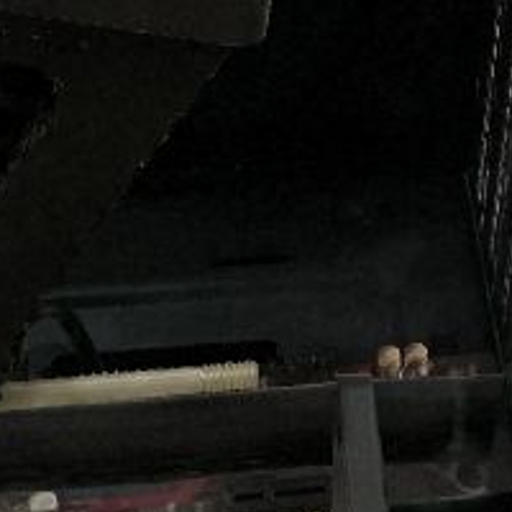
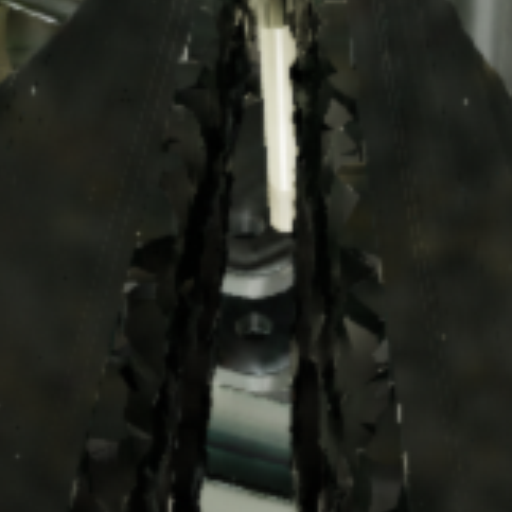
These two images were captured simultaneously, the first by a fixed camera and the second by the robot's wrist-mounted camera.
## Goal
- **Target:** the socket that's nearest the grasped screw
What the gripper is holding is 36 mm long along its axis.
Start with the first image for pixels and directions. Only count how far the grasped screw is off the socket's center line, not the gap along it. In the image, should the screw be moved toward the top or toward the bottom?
Bottom

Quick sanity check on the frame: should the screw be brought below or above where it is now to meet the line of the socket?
Below

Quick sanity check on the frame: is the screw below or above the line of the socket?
Above
